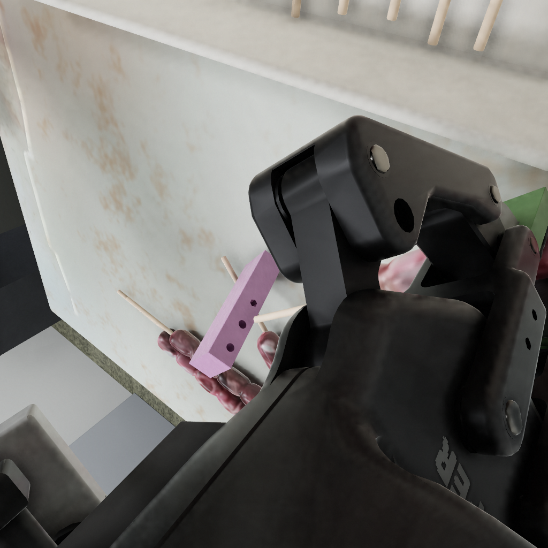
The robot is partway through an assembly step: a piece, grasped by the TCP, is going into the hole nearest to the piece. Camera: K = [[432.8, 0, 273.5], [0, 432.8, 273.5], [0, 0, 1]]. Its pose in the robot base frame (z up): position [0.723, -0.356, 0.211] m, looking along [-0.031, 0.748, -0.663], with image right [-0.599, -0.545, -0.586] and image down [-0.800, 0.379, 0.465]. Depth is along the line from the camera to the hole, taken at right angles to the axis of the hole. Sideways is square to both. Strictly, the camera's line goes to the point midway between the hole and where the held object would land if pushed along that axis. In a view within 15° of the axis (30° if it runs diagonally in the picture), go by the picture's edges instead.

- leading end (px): (255, 319)
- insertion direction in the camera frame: [-0.54, 0.38, 0.75]
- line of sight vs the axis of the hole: 34.5°
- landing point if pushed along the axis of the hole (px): (243, 326)
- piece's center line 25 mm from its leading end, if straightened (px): (278, 306)
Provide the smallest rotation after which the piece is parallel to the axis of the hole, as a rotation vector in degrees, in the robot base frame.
[0, 0, 10]
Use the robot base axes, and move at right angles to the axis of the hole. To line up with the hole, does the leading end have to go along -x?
no
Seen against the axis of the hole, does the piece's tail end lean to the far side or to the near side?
far side
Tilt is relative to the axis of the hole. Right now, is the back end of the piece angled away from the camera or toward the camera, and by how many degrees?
Away from the camera, 1.7 degrees
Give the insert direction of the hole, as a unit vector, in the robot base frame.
[0.00, 1.00, 0.00]
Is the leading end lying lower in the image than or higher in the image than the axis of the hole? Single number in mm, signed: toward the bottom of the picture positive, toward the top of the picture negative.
1.6
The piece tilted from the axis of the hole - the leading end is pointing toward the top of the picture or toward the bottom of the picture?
up
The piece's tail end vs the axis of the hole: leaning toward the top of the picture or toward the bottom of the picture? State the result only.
down
